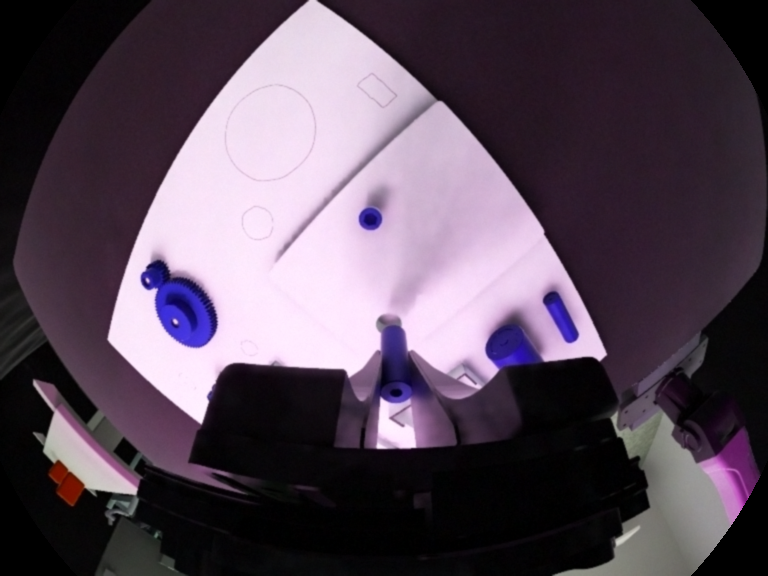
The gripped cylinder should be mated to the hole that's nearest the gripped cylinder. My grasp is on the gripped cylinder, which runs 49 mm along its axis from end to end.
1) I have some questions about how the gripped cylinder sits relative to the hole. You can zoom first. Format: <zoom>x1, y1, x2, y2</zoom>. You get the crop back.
<zoom>300, 290, 440, 430</zoom>
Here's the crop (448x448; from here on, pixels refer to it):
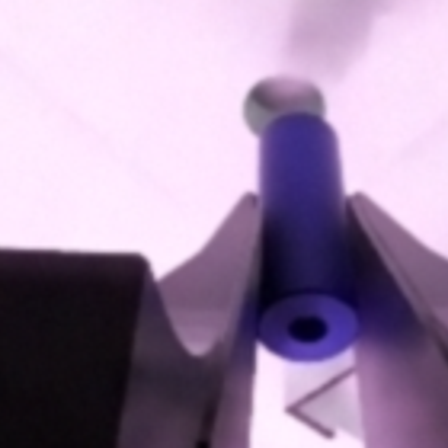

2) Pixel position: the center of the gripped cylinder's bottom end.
(298, 146)

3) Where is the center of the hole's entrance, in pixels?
(284, 110)

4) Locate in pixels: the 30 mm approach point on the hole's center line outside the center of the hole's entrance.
(286, 196)

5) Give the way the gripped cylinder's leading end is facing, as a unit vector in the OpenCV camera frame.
[0.00, -0.41, 0.91]

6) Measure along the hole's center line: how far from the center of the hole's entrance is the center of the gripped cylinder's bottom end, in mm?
18.1 mm

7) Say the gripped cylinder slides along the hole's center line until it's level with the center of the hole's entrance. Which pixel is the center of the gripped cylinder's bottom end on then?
(296, 98)

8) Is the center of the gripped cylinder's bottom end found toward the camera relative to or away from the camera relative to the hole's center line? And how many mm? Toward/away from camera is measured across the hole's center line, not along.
Toward, 2.9 mm

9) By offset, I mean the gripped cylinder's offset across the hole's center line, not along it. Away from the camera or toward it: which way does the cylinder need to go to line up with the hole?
away

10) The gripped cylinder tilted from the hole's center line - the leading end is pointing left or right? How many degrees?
0°

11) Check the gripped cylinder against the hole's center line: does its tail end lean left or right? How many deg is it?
0°

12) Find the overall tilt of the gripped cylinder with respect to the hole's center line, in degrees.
1°
